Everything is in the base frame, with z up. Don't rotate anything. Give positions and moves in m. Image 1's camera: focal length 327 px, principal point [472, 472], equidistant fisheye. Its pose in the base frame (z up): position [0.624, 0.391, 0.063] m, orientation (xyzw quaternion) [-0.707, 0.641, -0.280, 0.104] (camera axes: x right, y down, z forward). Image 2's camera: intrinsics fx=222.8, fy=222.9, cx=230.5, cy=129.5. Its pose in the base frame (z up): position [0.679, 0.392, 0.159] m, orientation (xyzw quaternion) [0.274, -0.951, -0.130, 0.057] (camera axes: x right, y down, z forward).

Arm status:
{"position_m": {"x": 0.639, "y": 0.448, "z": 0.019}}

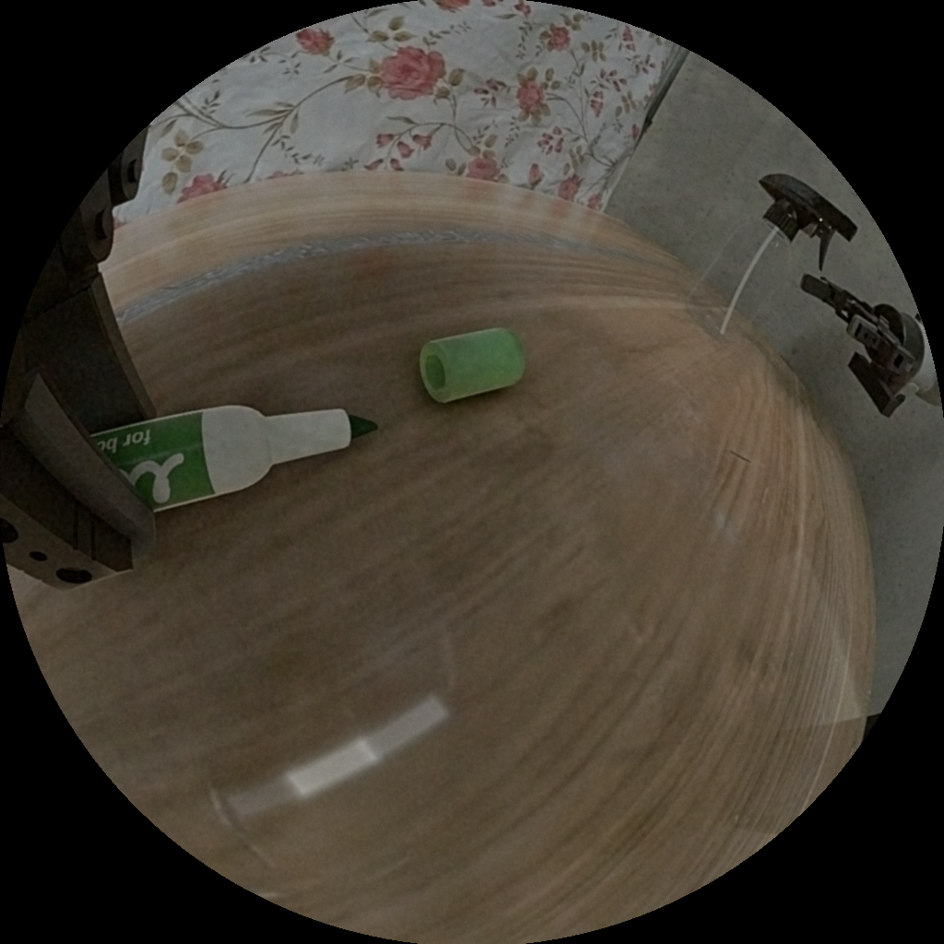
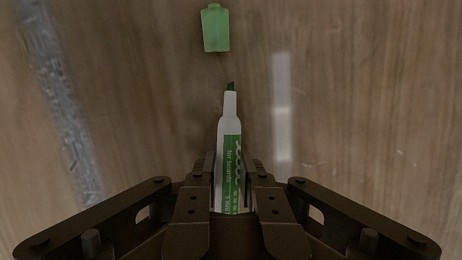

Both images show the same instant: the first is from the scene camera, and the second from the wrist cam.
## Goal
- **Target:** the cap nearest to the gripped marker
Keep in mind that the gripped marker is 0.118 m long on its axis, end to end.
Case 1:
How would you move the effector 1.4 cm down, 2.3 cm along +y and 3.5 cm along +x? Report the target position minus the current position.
{"x": 0.035, "y": 0.023, "z": -0.014}
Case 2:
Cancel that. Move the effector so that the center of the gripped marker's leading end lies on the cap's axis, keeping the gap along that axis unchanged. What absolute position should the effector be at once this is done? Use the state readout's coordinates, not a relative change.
{"x": 0.646, "y": 0.453, "z": 0.021}
